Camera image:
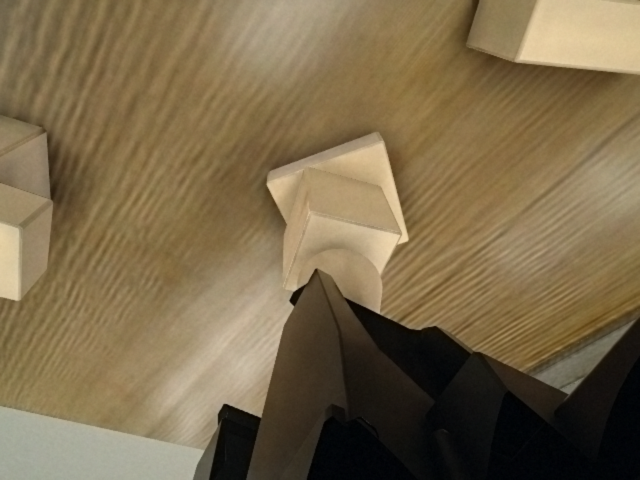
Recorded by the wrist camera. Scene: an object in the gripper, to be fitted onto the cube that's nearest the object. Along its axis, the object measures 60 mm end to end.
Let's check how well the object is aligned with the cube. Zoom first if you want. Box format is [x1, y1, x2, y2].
[210, 170, 440, 400]
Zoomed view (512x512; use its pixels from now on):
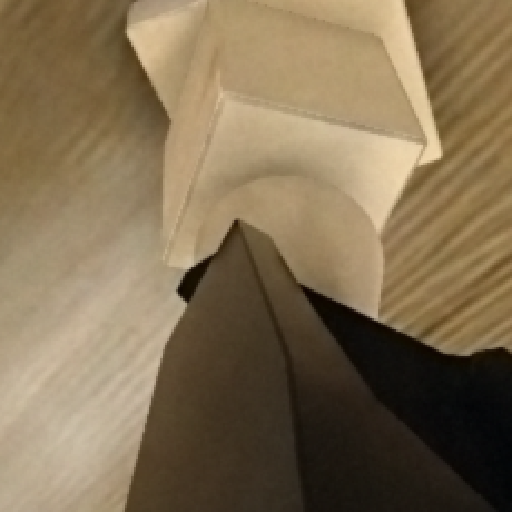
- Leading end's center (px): [287, 262]
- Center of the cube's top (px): [290, 208]
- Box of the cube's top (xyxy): [159, 92, 434, 300]
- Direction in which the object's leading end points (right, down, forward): [0.06, -0.32, 0.95]
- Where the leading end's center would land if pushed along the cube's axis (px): [279, 214]
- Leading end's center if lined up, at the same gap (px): [299, 256]
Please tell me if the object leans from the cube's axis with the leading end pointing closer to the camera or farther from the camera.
Farther
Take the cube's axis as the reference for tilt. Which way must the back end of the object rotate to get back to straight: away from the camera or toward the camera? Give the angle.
Away from the camera, 19°
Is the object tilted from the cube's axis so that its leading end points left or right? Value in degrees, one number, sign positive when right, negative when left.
5
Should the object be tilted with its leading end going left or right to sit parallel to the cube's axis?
Left
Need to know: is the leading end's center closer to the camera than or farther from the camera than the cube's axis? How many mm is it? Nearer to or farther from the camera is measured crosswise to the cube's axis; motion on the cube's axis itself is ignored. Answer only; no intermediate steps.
0.7 mm farther
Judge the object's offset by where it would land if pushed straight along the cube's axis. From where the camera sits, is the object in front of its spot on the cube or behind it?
behind
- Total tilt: 20°
